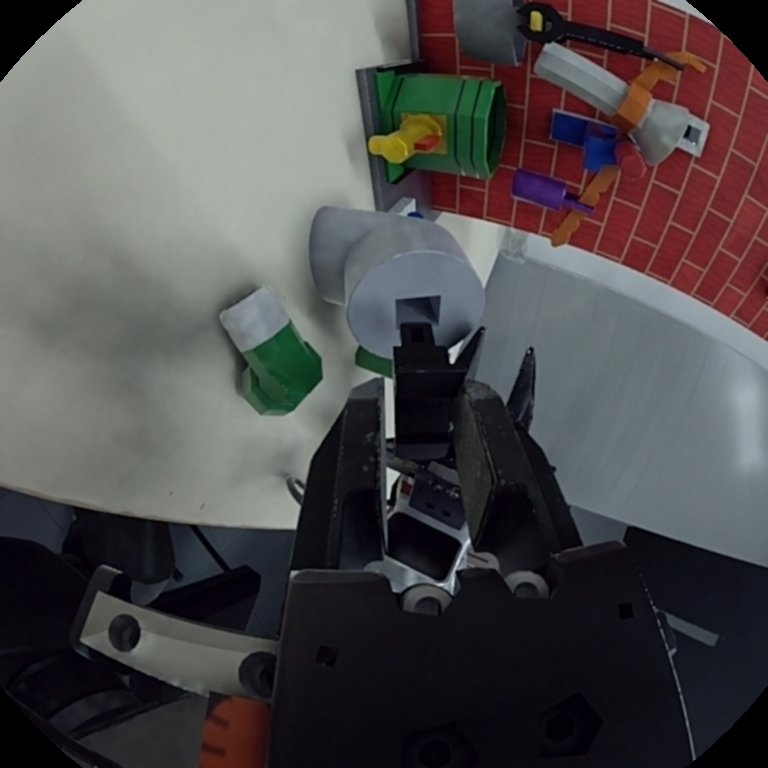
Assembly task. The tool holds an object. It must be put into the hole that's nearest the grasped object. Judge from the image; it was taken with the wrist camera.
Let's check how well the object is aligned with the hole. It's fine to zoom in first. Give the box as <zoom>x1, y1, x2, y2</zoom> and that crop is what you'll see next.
<zoom>350, 250, 560, 460</zoom>
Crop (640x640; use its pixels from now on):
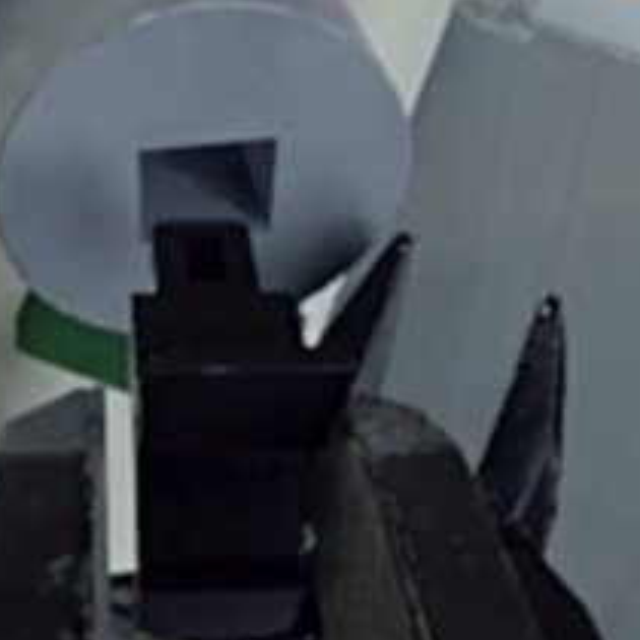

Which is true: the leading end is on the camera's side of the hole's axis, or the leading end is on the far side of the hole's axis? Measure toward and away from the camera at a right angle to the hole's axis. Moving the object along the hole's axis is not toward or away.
Camera's side

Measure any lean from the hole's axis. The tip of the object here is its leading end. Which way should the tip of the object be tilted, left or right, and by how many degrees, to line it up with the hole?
Left, 5 degrees

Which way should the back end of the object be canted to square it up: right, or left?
It should be canted right.

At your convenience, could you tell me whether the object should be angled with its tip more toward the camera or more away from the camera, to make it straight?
Toward

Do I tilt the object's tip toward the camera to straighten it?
Yes.

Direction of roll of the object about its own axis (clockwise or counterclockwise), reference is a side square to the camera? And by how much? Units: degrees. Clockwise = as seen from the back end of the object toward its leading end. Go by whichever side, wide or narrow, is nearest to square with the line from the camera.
Clockwise, 8°

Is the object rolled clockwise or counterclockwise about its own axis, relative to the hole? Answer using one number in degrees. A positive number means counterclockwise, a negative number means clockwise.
-2

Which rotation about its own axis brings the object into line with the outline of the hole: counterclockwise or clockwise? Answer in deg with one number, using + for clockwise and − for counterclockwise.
-2
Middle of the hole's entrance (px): (207, 192)
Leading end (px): (196, 243)
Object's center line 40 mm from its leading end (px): (227, 497)
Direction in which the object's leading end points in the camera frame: [-0.01, -0.74, 0.67]
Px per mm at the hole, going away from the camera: 5.4
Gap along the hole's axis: 15 mm
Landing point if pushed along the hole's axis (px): (176, 170)
